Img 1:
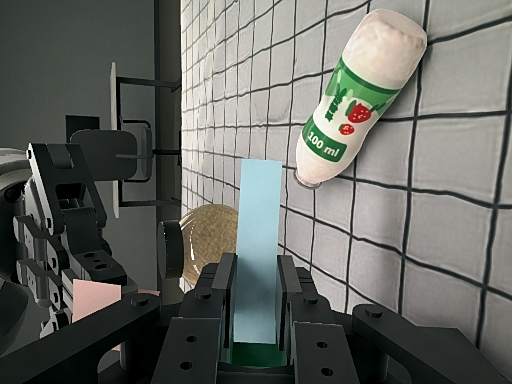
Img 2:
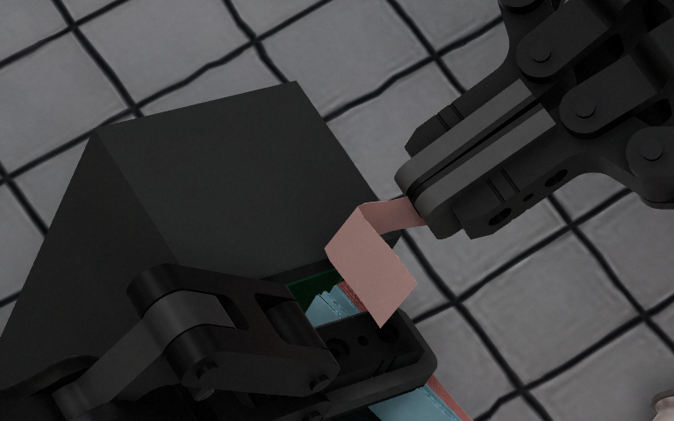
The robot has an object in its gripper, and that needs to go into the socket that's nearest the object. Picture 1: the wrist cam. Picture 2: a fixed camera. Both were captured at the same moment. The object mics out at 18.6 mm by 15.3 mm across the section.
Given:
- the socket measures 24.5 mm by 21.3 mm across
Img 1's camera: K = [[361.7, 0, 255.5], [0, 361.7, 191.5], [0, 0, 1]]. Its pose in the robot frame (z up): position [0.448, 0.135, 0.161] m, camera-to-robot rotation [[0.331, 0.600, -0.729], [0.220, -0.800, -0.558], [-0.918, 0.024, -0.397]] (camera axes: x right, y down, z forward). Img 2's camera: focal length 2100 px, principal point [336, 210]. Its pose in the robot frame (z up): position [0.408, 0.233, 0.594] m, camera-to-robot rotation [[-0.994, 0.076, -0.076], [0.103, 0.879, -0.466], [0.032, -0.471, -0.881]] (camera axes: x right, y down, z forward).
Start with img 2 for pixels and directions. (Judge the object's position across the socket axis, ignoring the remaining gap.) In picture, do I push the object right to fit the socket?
No
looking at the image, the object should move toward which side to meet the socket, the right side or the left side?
the left side
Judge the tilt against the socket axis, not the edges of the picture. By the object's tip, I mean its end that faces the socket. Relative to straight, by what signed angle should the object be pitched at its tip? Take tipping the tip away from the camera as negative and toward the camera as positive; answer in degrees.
-7°
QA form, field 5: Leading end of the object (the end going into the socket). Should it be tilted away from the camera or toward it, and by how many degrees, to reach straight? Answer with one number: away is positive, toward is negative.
7°
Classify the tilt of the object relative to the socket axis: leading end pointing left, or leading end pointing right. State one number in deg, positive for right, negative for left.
-9
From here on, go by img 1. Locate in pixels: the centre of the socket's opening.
[259, 349]
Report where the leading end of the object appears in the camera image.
[253, 335]
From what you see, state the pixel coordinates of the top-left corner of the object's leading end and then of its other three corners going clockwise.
[233, 327], [273, 329], [275, 343], [231, 341]
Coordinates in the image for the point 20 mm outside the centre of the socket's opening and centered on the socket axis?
[262, 305]
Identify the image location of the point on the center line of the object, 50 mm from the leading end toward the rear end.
[259, 219]
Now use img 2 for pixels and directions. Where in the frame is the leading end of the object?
[324, 302]
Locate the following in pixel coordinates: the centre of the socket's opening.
[298, 304]
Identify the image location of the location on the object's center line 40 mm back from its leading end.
[427, 414]
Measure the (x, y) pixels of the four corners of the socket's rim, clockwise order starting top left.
[282, 286], [347, 266], [313, 320], [250, 341]
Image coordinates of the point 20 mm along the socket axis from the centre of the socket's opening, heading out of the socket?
[338, 364]
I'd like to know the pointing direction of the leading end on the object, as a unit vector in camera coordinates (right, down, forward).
[-0.66, -0.70, 0.27]
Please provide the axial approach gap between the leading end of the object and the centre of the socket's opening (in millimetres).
3.1 mm
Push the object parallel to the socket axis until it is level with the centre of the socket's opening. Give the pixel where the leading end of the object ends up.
[318, 293]
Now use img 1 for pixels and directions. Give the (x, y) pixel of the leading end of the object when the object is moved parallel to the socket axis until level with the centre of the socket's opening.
[253, 341]
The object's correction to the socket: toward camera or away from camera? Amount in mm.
Toward camera, 5.2 mm.
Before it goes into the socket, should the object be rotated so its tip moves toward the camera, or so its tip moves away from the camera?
It should be rotated so its tip moves away from the camera.
